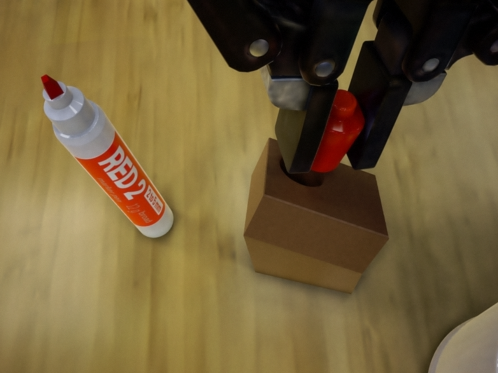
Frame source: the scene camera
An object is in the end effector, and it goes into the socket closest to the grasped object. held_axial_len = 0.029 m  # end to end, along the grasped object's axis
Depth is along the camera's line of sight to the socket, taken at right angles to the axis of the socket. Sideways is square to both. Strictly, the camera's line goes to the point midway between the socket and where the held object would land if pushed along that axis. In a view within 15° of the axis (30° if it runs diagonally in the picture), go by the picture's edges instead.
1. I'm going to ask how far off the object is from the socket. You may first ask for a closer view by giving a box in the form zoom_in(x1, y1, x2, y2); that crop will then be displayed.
zoom_in(230, 30, 410, 210)
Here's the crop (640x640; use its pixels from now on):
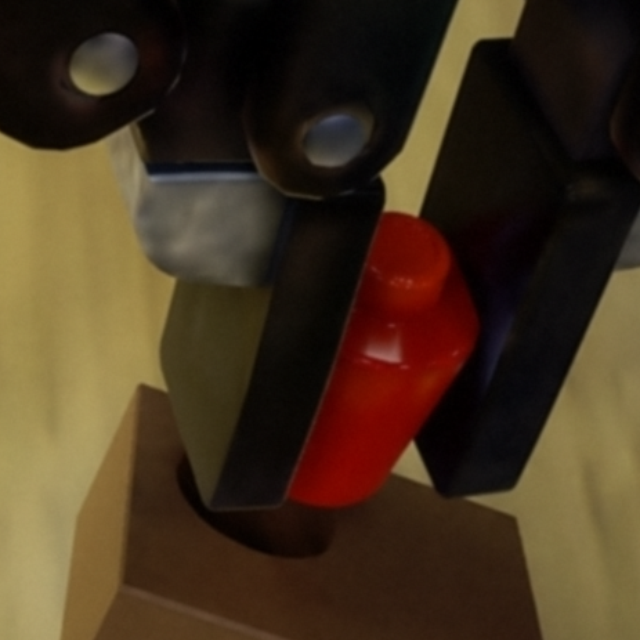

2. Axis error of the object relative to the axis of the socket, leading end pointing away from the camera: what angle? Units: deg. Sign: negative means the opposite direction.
21

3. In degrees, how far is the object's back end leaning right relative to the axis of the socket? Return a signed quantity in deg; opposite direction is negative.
-3

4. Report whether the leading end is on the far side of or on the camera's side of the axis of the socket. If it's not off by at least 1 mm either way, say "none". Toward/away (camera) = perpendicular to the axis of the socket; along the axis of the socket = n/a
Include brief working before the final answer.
Leading end at (315, 444), socket at (256, 499)
Gap along the axis ≈ 9.1 mm
Pushed straight in, it lands at (277, 512)
Its miss has a component of 1.9 px towards the camera
Scale that way ≈ 5.17 px/mm
Offset = 1.9 / 5.17 = 0.4 mm
Answer: none
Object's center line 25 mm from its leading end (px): (390, 275)
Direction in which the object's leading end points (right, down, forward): [-0.14, 0.53, 0.84]
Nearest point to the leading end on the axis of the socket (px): (293, 430)
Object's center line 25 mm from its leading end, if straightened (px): (433, 231)
